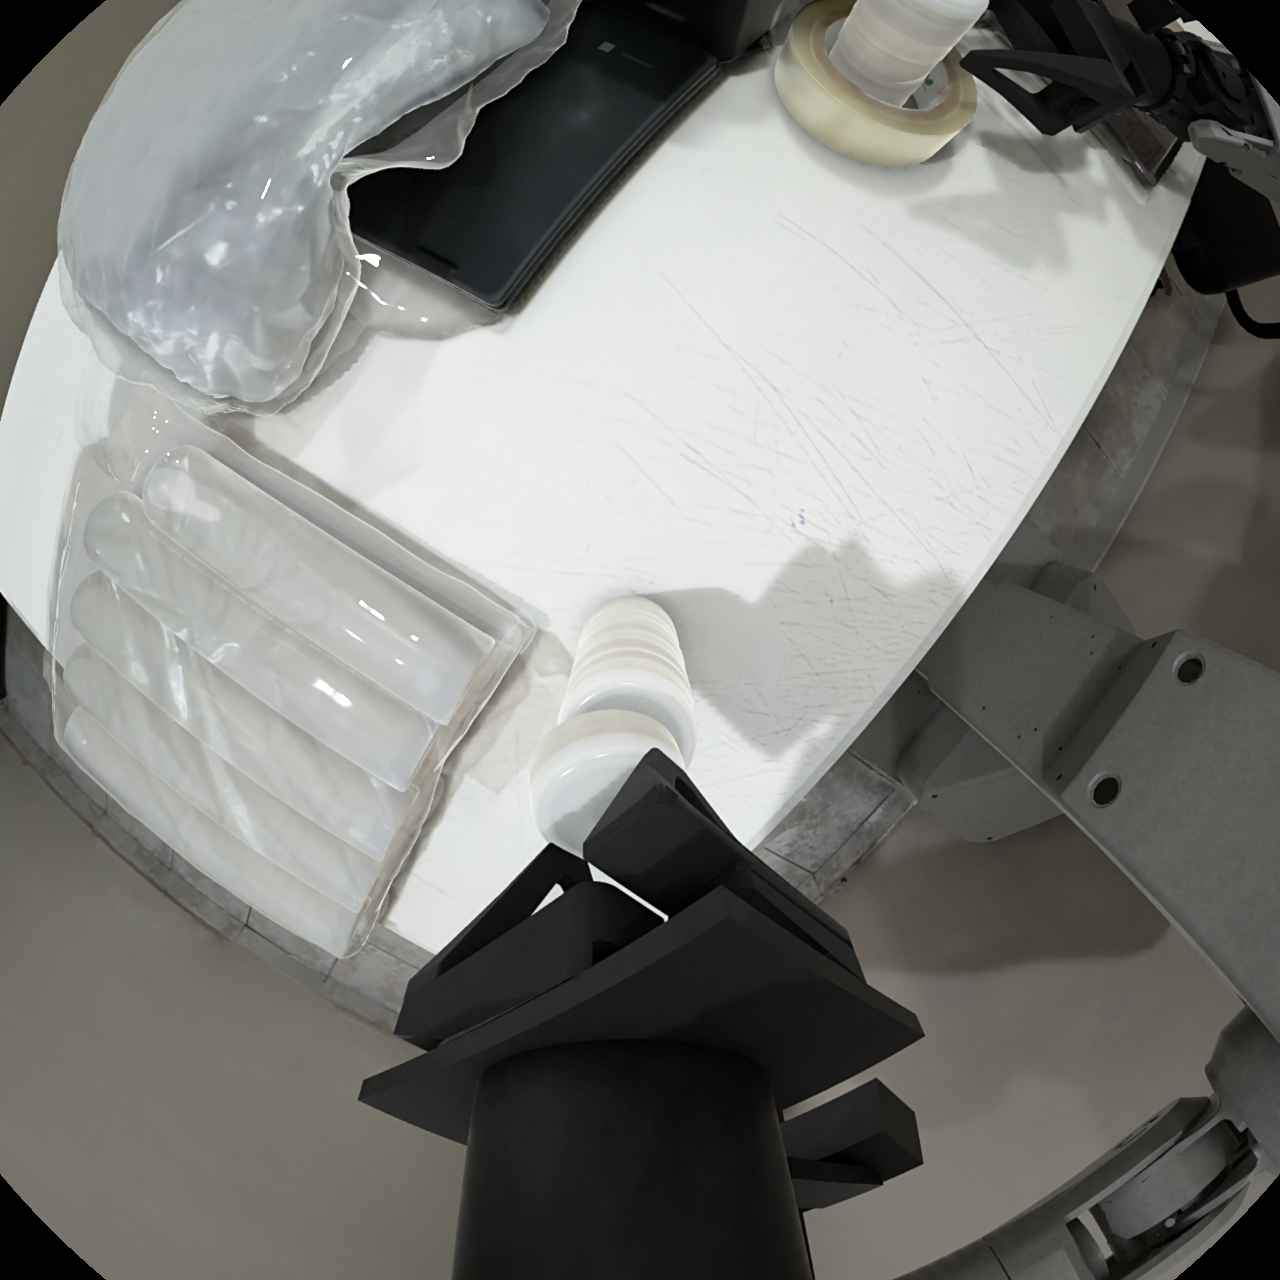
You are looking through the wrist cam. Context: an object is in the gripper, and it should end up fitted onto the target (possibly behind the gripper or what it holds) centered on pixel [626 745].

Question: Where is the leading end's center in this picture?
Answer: (605, 772)
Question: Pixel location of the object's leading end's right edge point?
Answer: (679, 766)
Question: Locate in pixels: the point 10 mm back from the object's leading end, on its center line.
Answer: (609, 791)
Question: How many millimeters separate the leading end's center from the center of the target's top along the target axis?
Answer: 12.8 mm
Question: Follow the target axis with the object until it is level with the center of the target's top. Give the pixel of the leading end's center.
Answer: (606, 754)
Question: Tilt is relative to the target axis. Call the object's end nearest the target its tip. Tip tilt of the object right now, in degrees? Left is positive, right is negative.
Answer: +11°
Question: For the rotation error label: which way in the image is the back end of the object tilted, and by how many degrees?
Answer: Right, 11°
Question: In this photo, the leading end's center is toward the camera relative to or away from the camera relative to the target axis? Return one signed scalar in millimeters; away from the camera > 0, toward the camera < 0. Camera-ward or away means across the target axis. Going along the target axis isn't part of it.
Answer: +4.3
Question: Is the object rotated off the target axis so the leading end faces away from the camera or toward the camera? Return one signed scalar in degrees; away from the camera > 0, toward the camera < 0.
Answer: -10
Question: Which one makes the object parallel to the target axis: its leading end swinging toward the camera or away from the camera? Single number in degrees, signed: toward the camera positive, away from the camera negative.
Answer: -10
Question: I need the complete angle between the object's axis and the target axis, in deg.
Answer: 15
